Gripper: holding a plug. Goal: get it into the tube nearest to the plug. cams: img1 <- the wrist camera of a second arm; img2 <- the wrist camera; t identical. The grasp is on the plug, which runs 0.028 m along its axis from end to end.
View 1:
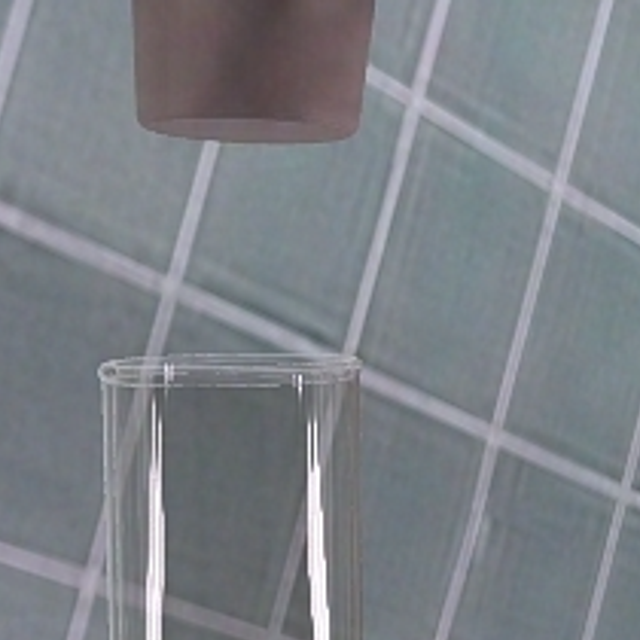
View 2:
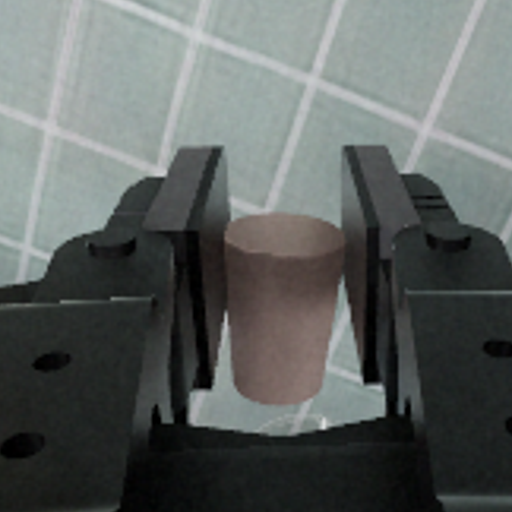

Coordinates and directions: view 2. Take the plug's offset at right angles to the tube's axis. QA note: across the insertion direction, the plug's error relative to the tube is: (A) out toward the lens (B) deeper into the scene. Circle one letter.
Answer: A

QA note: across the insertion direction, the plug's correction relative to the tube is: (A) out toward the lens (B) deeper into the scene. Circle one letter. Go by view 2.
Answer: B

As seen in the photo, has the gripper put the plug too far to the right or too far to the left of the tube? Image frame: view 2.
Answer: It has put it too far to the left.

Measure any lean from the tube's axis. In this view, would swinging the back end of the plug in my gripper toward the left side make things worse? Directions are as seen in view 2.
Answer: No
